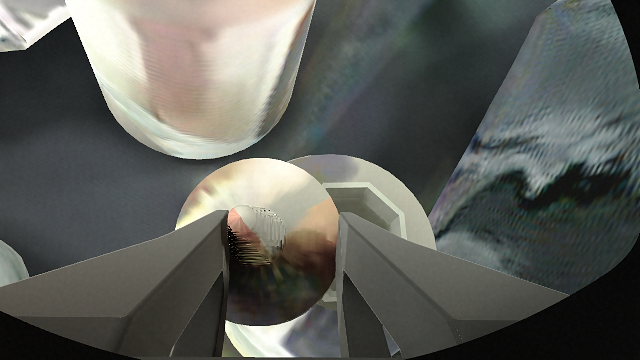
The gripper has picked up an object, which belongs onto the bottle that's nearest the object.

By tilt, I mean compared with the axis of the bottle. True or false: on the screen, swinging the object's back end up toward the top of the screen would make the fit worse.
False

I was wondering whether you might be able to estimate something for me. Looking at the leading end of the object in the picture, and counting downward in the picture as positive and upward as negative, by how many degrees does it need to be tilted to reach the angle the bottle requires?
+4°

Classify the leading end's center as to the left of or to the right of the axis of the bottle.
Left

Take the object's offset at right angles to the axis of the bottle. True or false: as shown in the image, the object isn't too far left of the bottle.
False

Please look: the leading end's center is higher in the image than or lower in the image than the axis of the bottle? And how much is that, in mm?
4.0 mm lower

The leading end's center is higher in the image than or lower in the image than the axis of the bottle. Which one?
Lower

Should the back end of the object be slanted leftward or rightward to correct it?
It should be slanted rightward.

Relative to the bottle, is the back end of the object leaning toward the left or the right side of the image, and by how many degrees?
Toward the left side, 10 degrees
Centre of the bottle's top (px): (350, 237)
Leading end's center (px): (264, 246)
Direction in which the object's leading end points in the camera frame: [0.01, 0.23, 0.97]
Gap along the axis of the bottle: 4.8 mm
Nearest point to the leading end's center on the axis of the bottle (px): (355, 233)
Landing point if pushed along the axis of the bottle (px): (262, 250)
